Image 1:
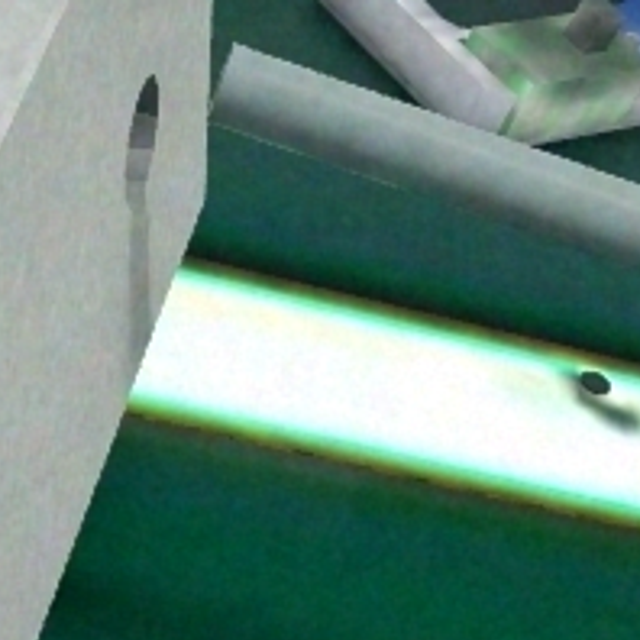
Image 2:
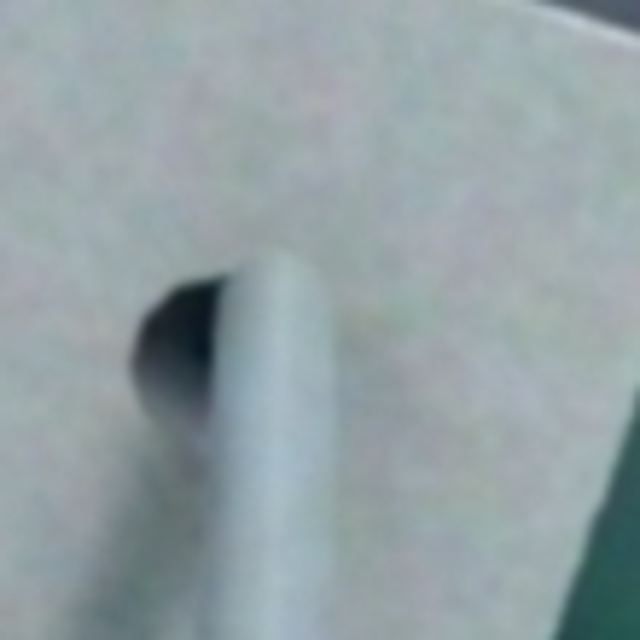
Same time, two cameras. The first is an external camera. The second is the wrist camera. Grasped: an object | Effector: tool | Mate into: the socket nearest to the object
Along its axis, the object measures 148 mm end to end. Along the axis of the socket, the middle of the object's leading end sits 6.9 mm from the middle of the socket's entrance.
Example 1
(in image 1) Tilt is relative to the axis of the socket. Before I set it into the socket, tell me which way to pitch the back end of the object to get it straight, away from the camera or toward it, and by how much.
Toward the camera by 13°
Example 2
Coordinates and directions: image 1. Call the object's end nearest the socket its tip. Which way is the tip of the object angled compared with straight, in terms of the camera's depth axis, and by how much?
Toward the camera, 13°
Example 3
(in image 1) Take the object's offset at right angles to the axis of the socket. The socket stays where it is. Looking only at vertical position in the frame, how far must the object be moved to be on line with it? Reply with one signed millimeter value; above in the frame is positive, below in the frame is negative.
-6.0 mm
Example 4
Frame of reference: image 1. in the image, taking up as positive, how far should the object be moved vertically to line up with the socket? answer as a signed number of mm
-6.0 mm
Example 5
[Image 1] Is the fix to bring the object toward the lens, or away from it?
Away from the lens, 2.6 mm.
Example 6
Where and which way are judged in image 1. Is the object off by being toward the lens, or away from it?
Toward the lens, 2.6 mm.
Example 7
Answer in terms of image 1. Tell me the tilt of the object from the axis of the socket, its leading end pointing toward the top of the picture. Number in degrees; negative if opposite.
11
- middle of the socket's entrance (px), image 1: [141, 142]
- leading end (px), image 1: [219, 82]
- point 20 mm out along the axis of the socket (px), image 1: [352, 171]
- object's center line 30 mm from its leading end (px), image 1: [527, 190]
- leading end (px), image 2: [276, 301]
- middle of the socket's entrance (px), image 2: [221, 366]
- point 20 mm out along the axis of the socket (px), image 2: [218, 436]
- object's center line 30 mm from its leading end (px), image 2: [269, 569]
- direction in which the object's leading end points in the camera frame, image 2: [0.06, -0.65, 0.75]
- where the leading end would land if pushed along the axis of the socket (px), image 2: [274, 283]
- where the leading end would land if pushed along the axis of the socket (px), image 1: [146, 73]
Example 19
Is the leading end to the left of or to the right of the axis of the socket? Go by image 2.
right
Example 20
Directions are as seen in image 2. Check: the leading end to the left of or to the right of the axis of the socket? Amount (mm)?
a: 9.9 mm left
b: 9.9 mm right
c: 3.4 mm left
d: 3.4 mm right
d
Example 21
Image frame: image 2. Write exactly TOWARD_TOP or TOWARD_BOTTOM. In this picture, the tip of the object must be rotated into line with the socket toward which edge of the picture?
TOWARD_BOTTOM
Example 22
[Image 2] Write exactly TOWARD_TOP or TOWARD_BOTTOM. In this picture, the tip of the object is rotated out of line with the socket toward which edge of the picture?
TOWARD_TOP
